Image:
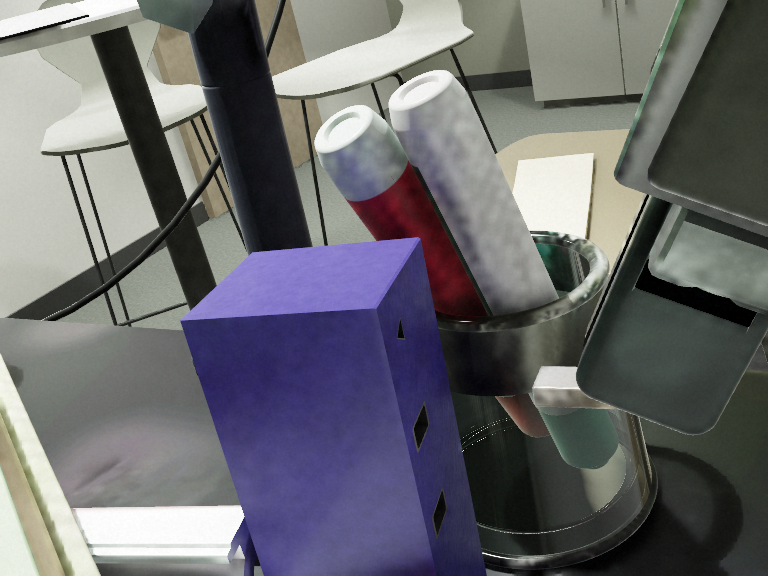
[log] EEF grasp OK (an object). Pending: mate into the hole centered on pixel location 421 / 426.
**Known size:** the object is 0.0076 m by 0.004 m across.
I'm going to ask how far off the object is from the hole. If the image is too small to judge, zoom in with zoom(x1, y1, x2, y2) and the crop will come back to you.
zoom(320, 220, 630, 530)
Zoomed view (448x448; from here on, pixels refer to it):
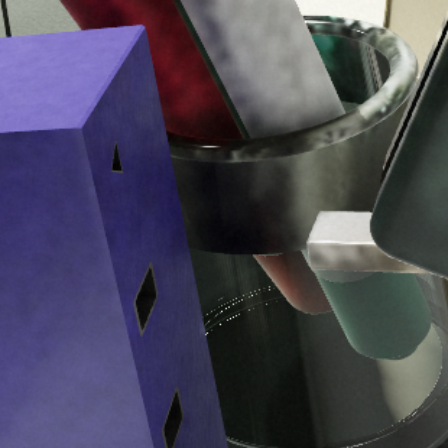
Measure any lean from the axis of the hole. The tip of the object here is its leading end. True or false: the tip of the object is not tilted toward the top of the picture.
False
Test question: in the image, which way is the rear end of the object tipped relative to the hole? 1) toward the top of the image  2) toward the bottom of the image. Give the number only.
2
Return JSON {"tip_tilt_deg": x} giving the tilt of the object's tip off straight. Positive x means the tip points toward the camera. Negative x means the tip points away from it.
{"tip_tilt_deg": -3.8}
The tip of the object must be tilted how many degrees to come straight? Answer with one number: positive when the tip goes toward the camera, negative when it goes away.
+3.8°
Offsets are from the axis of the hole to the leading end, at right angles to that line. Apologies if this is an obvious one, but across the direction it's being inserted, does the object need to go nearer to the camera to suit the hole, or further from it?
further
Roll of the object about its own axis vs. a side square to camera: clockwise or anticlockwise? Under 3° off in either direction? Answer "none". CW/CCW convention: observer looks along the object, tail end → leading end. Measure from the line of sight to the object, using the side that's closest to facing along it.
anticlockwise
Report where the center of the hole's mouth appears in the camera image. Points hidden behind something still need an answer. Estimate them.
[146, 298]
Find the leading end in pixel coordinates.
[313, 239]
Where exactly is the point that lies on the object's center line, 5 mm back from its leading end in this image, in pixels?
[355, 241]
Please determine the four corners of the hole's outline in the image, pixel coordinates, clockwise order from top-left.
[150, 265], [156, 295], [142, 332], [135, 301]
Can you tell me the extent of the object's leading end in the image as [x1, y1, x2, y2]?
[305, 209, 321, 270]
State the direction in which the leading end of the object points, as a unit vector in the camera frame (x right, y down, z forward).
[-0.92, 0.02, 0.40]
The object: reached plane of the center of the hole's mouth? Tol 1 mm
no
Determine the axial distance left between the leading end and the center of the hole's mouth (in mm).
23.2 mm
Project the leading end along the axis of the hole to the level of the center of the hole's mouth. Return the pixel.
[129, 244]
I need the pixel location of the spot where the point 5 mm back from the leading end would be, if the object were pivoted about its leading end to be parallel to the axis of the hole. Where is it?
[356, 238]
